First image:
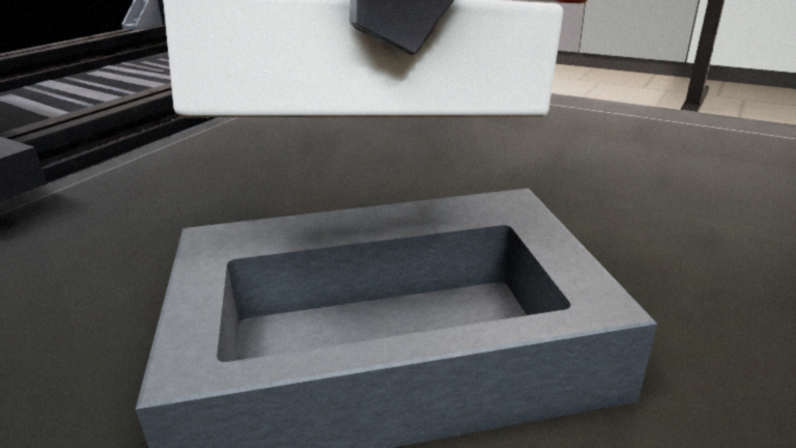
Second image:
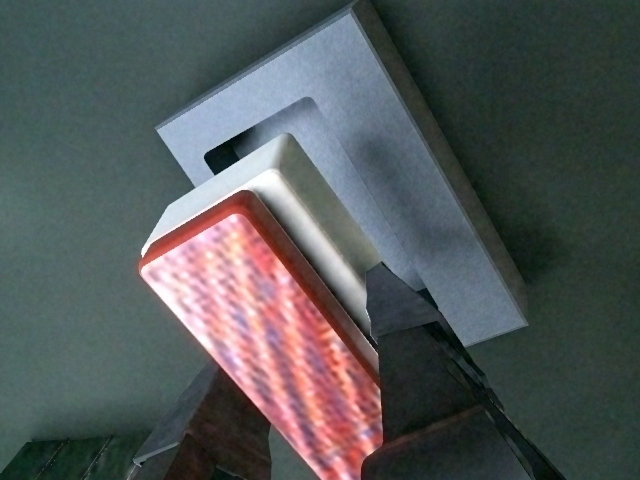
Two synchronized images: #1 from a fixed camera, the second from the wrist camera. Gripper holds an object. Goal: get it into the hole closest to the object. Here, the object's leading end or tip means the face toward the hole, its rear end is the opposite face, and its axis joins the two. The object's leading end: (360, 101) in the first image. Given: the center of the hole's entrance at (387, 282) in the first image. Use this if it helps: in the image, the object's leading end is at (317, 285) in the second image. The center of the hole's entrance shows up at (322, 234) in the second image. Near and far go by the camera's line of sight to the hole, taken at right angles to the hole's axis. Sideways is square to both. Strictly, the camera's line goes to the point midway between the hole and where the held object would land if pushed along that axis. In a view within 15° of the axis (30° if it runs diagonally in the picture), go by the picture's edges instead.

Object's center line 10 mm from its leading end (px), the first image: (361, 51)
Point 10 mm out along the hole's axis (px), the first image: (385, 244)
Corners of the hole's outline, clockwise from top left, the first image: (227, 260), (509, 224), (574, 308), (215, 363)
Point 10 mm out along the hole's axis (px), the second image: (314, 251)
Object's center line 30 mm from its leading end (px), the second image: (303, 370)
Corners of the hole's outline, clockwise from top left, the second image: (201, 155), (309, 93), (441, 311), (333, 352)
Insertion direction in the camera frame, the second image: [0.22, -0.45, 0.86]
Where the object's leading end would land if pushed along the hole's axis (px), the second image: (348, 213)
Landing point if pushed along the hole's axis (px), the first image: (370, 260)
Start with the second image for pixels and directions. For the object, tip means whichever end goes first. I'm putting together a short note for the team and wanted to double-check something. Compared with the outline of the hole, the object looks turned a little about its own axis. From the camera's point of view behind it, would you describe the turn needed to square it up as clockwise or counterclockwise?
Clockwise
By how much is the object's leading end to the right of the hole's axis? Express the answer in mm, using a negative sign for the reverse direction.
4
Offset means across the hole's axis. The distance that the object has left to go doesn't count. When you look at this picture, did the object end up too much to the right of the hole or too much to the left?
right
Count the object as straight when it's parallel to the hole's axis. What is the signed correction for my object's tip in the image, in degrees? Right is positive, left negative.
8°
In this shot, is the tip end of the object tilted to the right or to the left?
It's tilted to the left.
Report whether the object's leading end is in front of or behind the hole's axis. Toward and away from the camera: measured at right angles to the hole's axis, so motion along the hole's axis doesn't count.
In front
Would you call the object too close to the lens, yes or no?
Yes
